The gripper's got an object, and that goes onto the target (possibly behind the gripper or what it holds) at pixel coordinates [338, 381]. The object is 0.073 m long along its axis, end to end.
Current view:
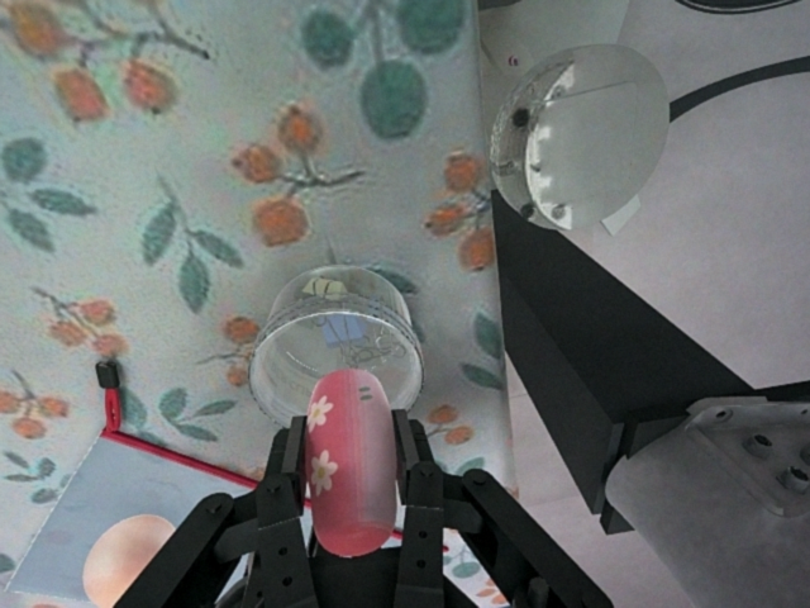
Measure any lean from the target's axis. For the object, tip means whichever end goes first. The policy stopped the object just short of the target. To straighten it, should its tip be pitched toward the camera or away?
Its tip should be pitched away from the camera.
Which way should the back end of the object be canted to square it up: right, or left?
It should be canted left.
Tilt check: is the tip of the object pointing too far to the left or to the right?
left
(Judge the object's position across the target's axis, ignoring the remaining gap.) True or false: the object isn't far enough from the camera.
True
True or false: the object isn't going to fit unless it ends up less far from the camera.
False
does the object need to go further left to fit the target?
yes
